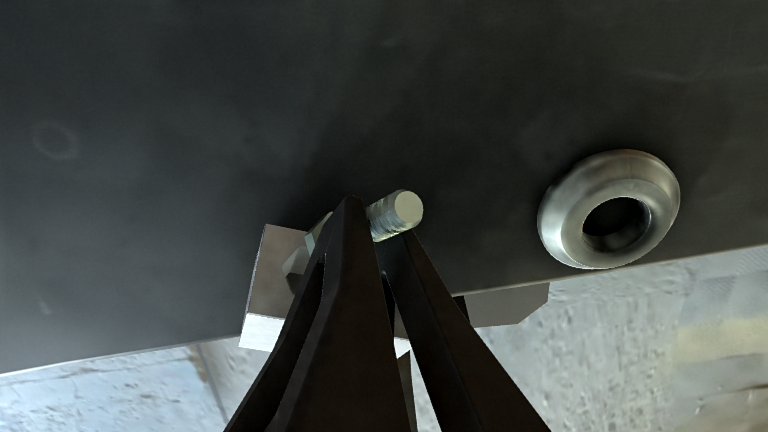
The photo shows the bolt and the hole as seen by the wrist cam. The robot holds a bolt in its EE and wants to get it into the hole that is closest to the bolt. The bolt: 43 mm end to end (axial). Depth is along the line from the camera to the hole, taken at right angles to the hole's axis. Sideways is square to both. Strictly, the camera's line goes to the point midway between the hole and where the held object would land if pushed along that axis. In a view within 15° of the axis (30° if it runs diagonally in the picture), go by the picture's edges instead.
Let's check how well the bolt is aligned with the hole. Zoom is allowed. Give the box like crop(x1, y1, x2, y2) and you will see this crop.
crop(180, 70, 440, 330)
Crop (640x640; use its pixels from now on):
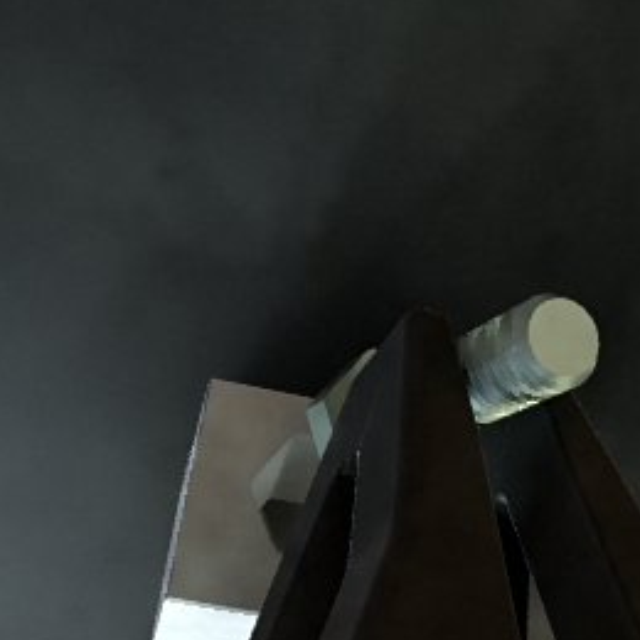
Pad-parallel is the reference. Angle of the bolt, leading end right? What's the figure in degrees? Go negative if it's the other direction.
0.3
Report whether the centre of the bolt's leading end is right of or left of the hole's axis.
Right
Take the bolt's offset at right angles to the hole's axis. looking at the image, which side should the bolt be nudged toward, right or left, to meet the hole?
left
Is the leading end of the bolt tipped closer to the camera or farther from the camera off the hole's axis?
Farther
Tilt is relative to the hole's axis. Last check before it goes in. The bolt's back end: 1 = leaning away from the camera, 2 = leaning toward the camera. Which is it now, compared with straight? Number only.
2
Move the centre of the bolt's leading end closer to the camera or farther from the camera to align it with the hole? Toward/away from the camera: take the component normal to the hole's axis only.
Closer
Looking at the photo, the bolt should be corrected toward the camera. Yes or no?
Yes
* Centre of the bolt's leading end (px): (370, 430)
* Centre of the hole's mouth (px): (322, 497)
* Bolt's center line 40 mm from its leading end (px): (546, 345)
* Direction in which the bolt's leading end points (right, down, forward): [-0.45, 0.22, 0.86]
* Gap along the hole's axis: 14 mm
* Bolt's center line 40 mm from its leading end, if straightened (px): (462, 254)
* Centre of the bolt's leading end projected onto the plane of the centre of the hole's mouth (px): (347, 474)
